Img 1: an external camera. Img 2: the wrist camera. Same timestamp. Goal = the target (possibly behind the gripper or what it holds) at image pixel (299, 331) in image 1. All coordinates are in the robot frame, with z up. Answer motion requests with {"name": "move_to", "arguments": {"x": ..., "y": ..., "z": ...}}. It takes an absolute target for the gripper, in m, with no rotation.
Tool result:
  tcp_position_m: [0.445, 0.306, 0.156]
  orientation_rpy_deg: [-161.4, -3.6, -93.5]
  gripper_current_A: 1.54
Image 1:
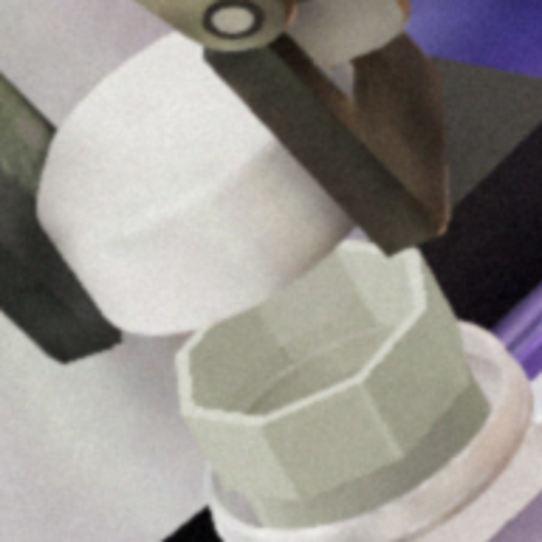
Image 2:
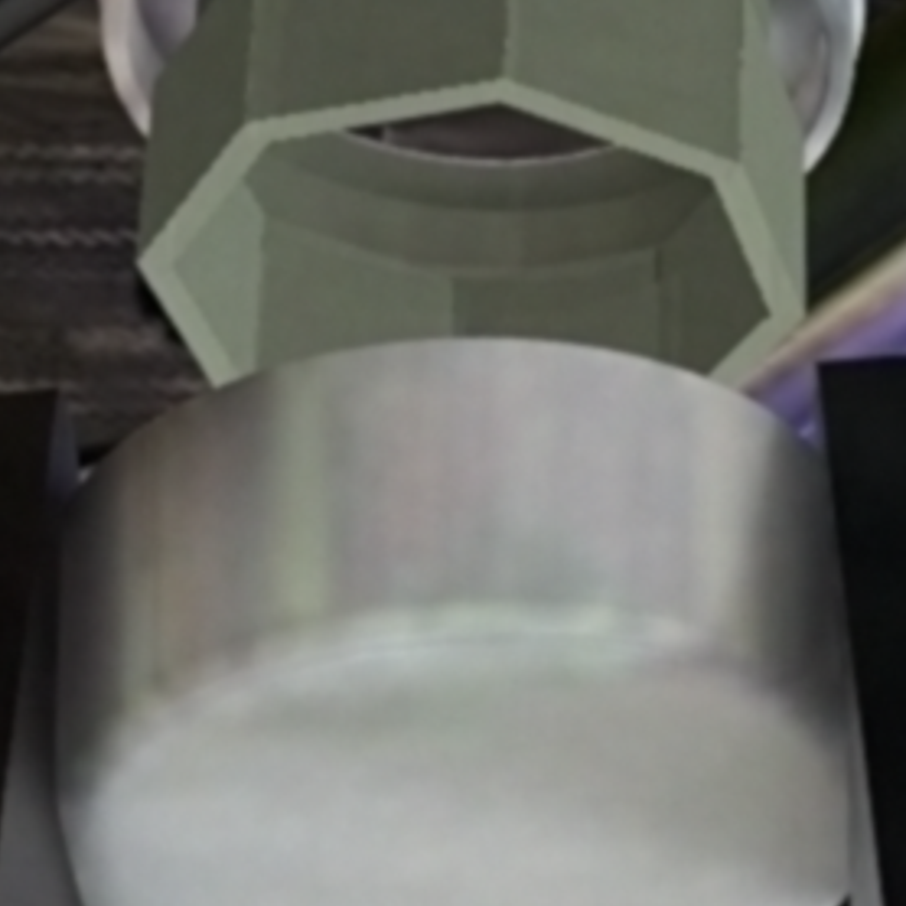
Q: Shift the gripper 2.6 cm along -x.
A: {"name": "move_to", "arguments": {"x": 0.419, "y": 0.306, "z": 0.156}}

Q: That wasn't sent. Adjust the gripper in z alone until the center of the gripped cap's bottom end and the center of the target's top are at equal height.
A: {"name": "move_to", "arguments": {"x": 0.445, "y": 0.306, "z": 0.142}}
